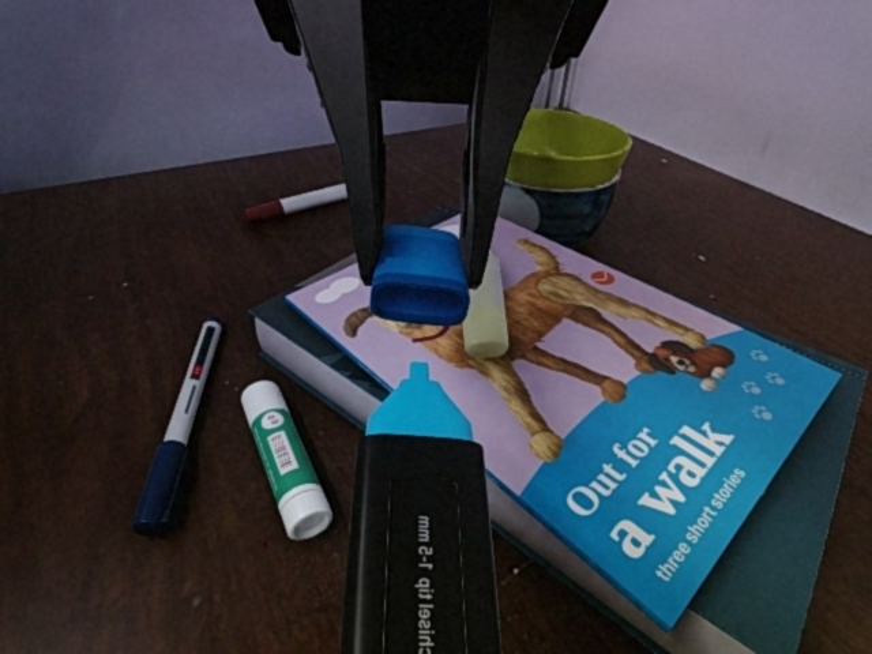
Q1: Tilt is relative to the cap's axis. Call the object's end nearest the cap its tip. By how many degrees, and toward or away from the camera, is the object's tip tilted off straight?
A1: 5.6 degrees, toward the camera.
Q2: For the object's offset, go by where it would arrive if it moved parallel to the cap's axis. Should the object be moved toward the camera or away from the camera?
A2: toward the camera
